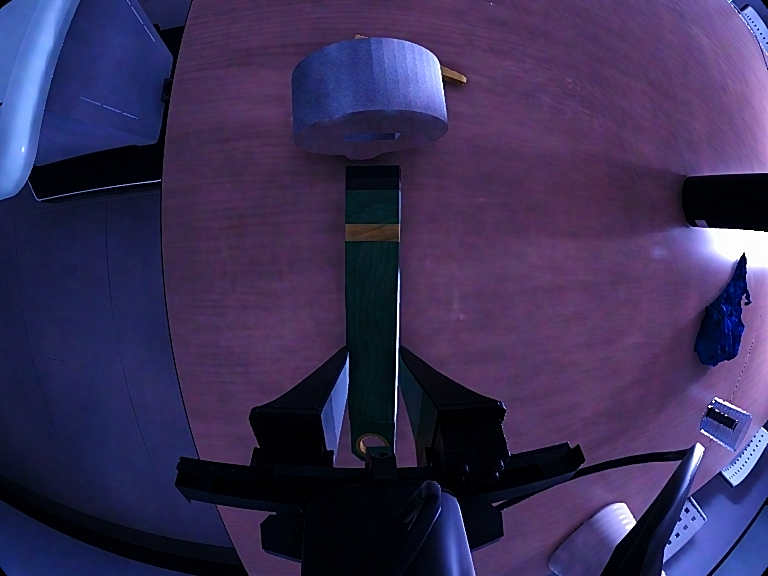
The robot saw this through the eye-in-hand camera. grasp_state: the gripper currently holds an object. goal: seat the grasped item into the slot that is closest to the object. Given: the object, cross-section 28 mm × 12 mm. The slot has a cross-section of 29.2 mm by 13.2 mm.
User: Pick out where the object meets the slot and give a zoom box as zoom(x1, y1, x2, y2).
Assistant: zoom(270, 120, 550, 400)
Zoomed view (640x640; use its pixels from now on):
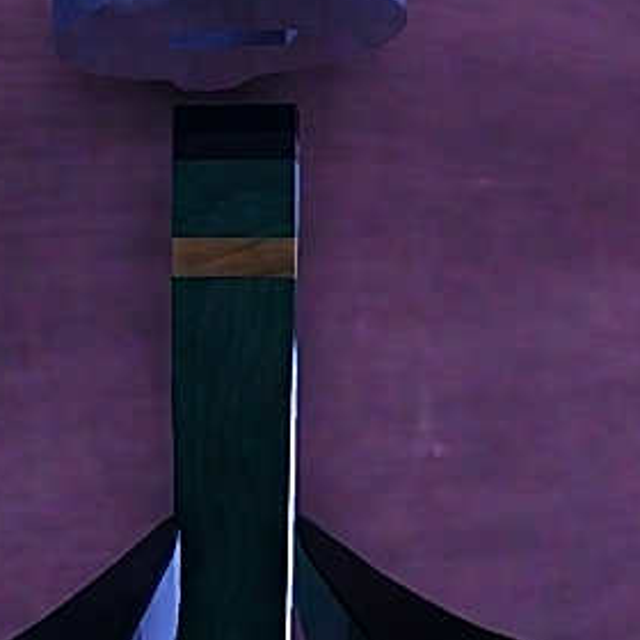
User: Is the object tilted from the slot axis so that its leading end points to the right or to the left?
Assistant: Right
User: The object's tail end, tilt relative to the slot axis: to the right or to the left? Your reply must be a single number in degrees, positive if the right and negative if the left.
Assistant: -6
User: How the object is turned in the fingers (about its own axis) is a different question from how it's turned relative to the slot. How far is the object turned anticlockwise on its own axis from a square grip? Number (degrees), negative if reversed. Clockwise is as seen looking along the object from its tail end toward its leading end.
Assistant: 11
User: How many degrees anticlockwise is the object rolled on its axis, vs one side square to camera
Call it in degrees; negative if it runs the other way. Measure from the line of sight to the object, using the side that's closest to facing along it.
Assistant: 9
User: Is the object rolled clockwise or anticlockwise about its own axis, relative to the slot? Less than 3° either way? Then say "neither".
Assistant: Anticlockwise
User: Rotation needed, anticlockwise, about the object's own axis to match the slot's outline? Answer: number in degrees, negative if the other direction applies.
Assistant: -16
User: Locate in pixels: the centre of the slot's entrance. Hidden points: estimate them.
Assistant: (232, 39)
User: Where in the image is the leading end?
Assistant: (237, 107)
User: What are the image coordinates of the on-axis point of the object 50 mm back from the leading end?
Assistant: (235, 321)
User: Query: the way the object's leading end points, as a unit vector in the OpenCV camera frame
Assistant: [0.01, -0.98, -0.19]
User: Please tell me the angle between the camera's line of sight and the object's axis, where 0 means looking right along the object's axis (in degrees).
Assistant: 80°
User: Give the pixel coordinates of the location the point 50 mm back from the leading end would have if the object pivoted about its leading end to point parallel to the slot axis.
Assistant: (256, 320)
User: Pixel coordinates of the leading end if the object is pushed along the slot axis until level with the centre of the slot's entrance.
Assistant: (231, 40)
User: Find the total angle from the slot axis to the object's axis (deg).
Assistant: 6°
